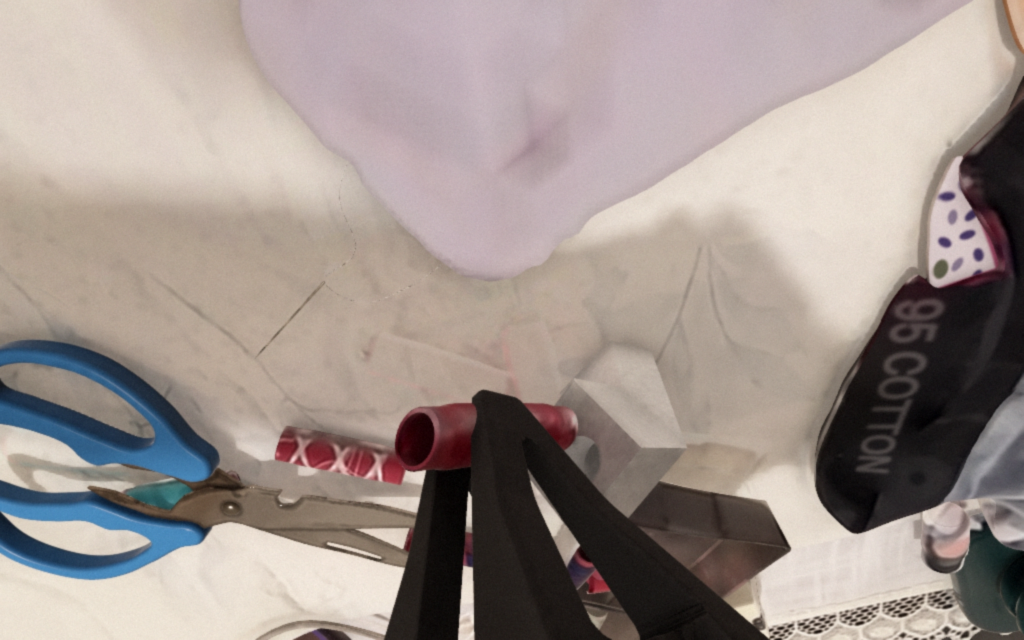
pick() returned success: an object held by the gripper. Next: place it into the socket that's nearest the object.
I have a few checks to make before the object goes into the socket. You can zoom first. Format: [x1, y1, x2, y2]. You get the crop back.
[360, 240, 660, 540]
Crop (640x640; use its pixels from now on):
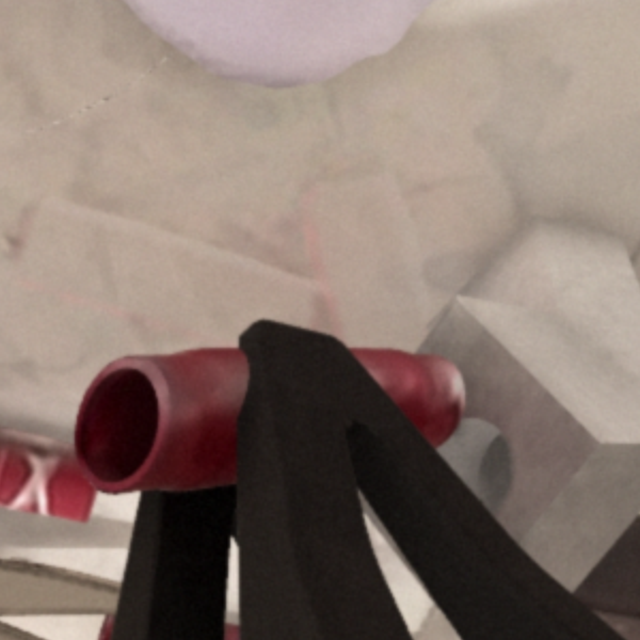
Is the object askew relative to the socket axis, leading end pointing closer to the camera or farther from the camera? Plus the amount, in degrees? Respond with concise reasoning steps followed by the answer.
Leading end at [424, 403]
50 mm back along its center line: [169, 421]
If it were straight, that would be at [164, 388]
The difference has a component of 5.9 px closer to the camera
At about 6.55 px/mm, that's 5.9 / 6.55 = 0.9 mm
Its rear end leans asin(0.9 / 50) = 1° that way, so its leading end points farther from the camera
Answer: farther, 1°
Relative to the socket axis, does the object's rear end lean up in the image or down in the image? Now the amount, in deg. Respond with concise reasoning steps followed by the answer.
Leading end at [424, 403]
50 mm back along its center line: [169, 421]
If it were straight, that would be at [164, 388]
The difference has a component of 33.8 px down in the image
At about 9.6 px/mm, that's 33.8 / 9.6 = 3.5 mm
Its rear end leans asin(3.5 / 50) = 4° that way, so its leading end points up in the image
Answer: down, 4°
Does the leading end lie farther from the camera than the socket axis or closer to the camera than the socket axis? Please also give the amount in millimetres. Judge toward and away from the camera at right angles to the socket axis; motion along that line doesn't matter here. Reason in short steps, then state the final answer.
Leading end at [424, 403], socket at [463, 475]
Gap along the axis ≈ 7.0 mm
Pushed straight in, it lands at [450, 405]
Its miss has a component of 11.8 px farther from the camera
Scale that way ≈ 5.94 px/mm
Offset = 11.8 / 5.94 = 2.0 mm
Answer: farther, 2.0 mm
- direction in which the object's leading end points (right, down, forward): [0.61, 0.12, 0.78]
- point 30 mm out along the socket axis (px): [333, 478]
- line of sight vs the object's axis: 33°
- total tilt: 4°
